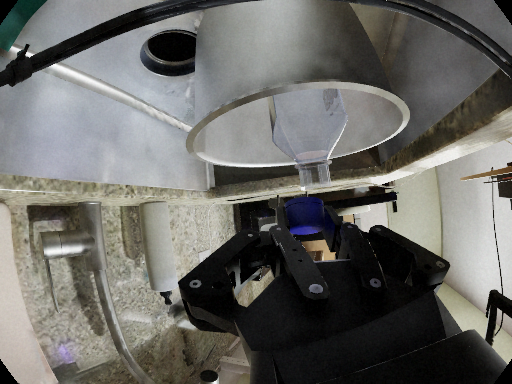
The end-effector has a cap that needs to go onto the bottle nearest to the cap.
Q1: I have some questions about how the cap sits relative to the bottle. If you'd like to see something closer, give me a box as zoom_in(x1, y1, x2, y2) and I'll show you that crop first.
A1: zoom_in(250, 160, 350, 260)
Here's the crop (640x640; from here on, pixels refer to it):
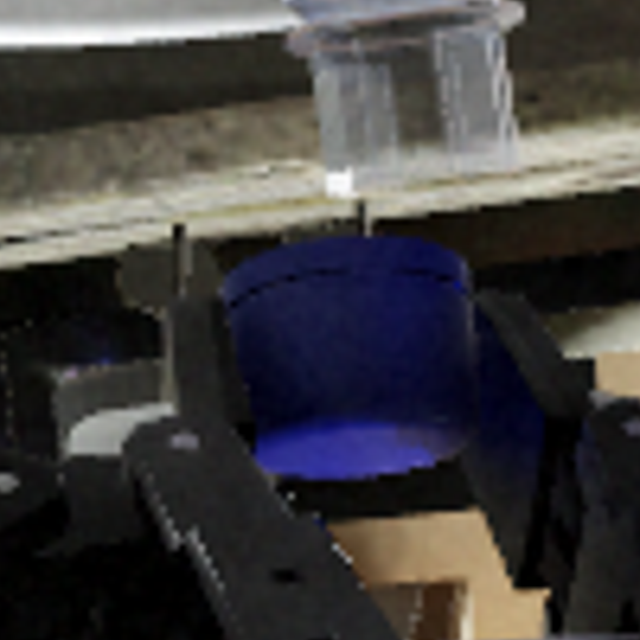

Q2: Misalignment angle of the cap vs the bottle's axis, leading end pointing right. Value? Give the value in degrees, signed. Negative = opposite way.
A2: +1.0

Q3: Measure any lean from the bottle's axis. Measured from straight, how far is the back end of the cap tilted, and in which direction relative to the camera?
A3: 21.2°, toward the camera

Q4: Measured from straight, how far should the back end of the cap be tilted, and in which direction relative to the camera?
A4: 21.2°, away from the camera
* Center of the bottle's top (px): [426, 183]
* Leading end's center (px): [344, 284]
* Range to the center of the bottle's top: 17.6 cm
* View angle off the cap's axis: 69.0 deg
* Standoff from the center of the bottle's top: 12 mm
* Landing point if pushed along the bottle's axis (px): [333, 193]
